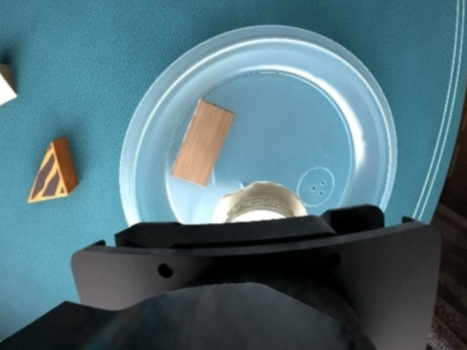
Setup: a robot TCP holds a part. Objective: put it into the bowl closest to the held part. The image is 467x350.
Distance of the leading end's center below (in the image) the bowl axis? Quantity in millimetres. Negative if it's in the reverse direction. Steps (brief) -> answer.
Leading end at (260, 224), bowl at (283, 187)
Gap along the axis ≈ 21.0 mm
Pushed straight in, it lands at (252, 211)
Its miss has a component of 20.4 px down in the image
Scale that way ≈ 1.25 px/mm
Offset = 20.4 / 1.25 = 16.3 mm
Answer: 16.3
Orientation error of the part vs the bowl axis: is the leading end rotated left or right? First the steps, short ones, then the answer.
Leading end at (260, 224)
10 mm back along its center line: (260, 232)
If it were straight, that would be at (264, 232)
The difference has a component of 4.2 px left
At about 1.54 px/mm, that's 4.2 / 1.54 = 2.7 mm
Its back end leans asin(2.7 / 10) = 16° that way, so its leading end points right
Answer: Right
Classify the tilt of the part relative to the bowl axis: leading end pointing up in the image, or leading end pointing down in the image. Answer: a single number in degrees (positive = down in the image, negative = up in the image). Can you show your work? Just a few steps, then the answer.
Leading end at (260, 224)
10 mm back along its center line: (260, 232)
If it were straight, that would be at (264, 232)
The difference has a component of 0.5 px down in the image
At about 1.35 px/mm, that's 0.5 / 1.35 = 0.4 mm
Its back end leans asin(0.4 / 10) = 2° that way, so its leading end points up in the image
Answer: -2
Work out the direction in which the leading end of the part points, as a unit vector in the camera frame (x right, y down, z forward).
[0.02, -0.21, 0.98]
